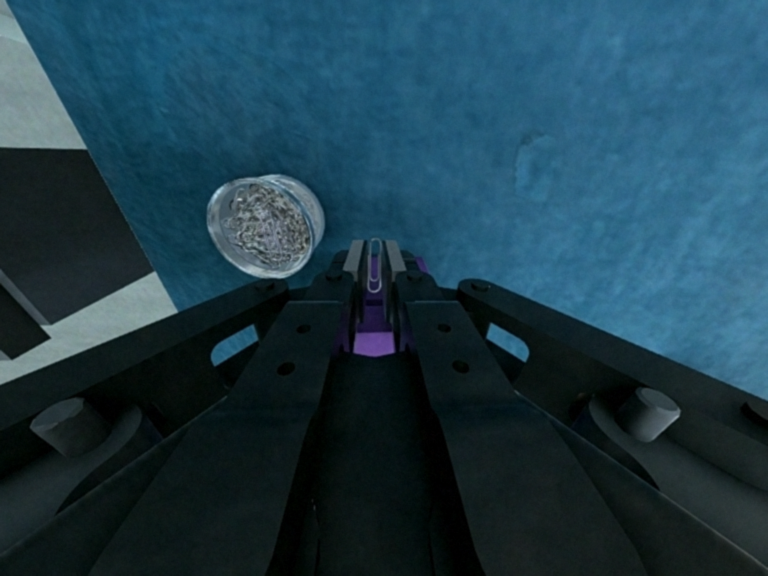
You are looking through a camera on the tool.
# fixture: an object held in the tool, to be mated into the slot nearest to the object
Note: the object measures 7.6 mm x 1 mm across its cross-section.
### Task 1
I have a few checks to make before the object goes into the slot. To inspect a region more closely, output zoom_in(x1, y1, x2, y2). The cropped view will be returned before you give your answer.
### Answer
zoom_in(320, 240, 430, 350)
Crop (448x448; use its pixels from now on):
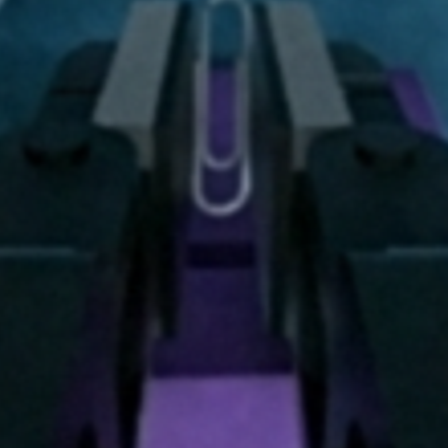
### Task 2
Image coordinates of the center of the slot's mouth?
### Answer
(208, 255)
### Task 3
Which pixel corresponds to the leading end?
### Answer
(221, 213)
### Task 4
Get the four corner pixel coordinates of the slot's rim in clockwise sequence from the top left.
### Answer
(161, 243), (256, 241), (257, 268), (158, 269)
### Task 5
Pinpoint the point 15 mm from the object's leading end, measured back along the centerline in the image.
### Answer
(221, 102)
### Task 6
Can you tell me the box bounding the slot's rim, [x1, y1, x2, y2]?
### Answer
[158, 241, 257, 269]
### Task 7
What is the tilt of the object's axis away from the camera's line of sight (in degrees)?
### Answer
68
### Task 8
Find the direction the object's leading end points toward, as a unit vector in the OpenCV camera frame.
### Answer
[-0.02, 0.93, 0.36]
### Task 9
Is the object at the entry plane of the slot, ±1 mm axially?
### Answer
no
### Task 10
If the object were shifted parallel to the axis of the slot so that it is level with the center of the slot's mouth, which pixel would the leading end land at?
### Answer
(222, 254)
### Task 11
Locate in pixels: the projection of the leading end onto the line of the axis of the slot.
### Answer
(207, 214)
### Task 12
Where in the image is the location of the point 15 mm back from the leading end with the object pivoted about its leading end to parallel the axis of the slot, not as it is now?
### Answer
(219, 109)
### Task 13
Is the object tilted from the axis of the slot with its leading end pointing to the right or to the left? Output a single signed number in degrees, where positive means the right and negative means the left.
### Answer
-1
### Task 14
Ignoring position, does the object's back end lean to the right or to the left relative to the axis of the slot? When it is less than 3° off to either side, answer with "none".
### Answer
none
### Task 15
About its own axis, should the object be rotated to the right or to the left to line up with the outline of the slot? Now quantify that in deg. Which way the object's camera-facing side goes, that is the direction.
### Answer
Hard to tell from this view: somewhere between 34° left and 4° left. I'd look again from closer, or from another side.
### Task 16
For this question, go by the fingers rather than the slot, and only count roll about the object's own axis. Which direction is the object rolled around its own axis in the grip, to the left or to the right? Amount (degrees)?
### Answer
Unclear from this view: probably between 1° left and 30° right. I'd look again from closer, or from another side.
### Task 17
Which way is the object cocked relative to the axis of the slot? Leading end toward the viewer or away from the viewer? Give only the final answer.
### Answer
toward
